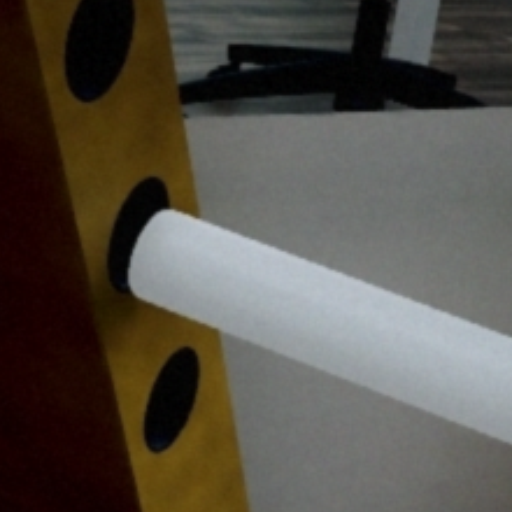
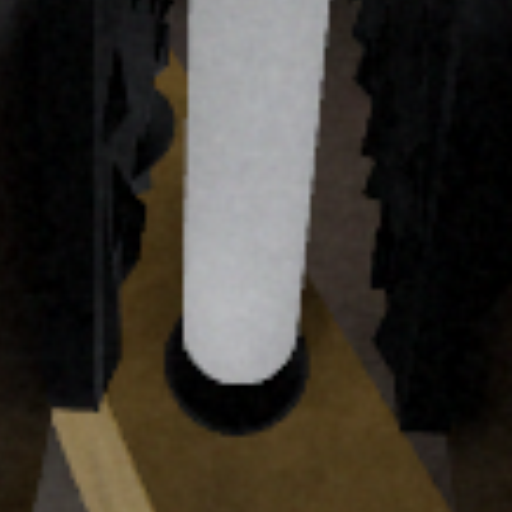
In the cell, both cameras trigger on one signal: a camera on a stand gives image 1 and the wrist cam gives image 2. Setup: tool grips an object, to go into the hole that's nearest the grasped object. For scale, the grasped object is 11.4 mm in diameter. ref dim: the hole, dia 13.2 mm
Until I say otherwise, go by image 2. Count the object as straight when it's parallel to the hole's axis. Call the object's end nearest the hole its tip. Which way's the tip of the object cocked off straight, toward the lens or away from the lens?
Toward

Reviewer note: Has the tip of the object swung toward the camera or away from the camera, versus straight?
The tip has swung 4° toward the camera.

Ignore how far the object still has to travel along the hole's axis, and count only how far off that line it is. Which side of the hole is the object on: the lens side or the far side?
the far side

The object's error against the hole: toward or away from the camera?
Away

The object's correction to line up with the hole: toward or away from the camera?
Toward
